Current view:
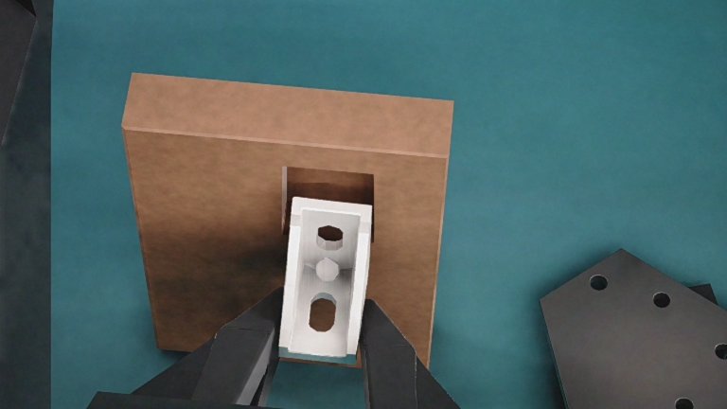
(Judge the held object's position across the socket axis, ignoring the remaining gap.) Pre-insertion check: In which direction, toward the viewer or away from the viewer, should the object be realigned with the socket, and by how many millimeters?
Toward the viewer, 2.6 mm
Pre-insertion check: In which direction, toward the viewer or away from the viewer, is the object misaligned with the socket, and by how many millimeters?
Away from the viewer, 2.6 mm
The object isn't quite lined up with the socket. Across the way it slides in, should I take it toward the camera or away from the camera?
toward
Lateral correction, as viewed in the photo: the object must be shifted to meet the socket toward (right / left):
Left
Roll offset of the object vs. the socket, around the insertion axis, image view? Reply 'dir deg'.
cw 2
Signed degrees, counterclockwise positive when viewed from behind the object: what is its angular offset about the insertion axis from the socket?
-2
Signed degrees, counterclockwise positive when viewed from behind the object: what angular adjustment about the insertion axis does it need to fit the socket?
+2
